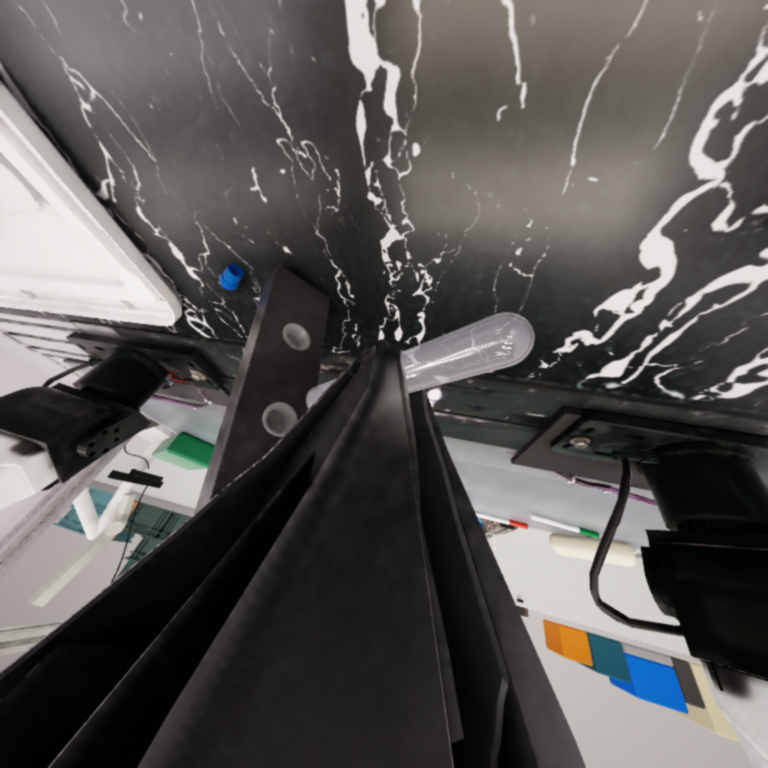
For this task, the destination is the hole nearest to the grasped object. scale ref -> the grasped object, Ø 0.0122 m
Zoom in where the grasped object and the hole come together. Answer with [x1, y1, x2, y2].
[200, 320, 360, 480]
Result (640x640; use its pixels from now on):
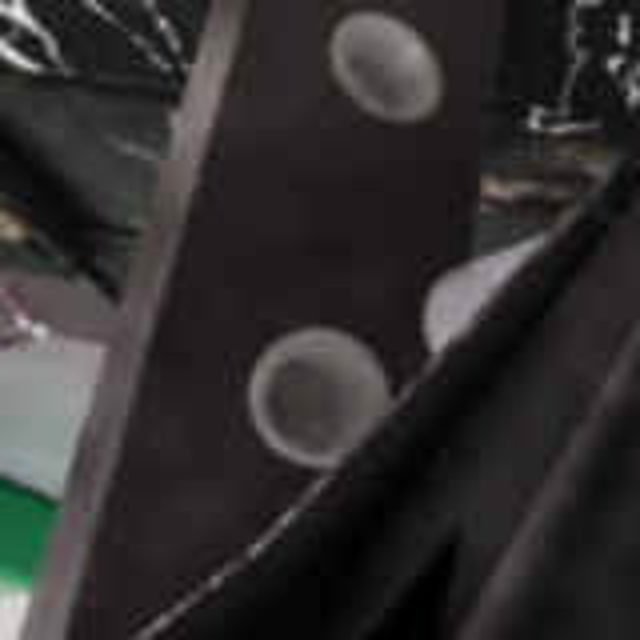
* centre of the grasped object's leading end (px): (477, 325)
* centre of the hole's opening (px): (322, 395)
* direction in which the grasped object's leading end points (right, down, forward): [-0.74, 0.23, 0.63]
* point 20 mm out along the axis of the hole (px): (393, 364)
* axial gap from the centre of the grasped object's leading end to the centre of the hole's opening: 45 mm
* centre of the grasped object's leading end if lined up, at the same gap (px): (508, 312)
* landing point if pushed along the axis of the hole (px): (294, 407)
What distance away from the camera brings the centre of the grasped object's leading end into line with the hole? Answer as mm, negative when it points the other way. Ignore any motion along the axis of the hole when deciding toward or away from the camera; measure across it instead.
4
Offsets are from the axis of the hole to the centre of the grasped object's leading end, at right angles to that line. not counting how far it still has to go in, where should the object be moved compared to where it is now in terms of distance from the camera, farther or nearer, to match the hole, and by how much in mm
farther, 4 mm
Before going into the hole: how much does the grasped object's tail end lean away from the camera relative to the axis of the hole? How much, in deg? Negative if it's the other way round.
0.0
